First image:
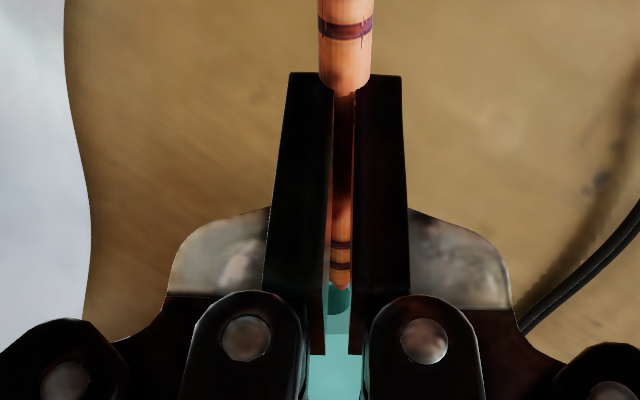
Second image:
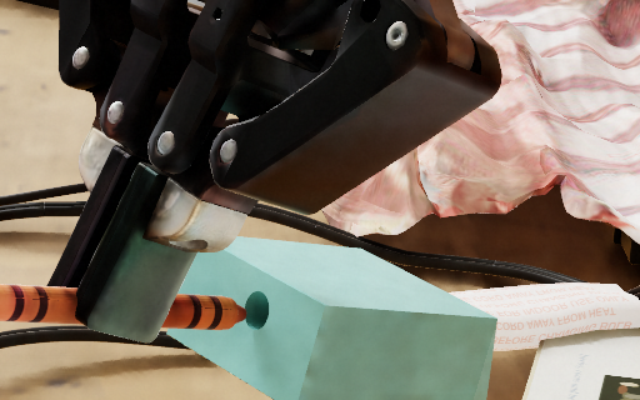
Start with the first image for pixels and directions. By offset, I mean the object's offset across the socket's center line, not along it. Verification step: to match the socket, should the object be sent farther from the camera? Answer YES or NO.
NO

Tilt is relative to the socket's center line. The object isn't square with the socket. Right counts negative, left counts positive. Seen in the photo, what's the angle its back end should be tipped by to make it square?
-3°

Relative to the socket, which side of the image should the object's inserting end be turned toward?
Left

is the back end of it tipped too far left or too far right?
left

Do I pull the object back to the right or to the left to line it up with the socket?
left
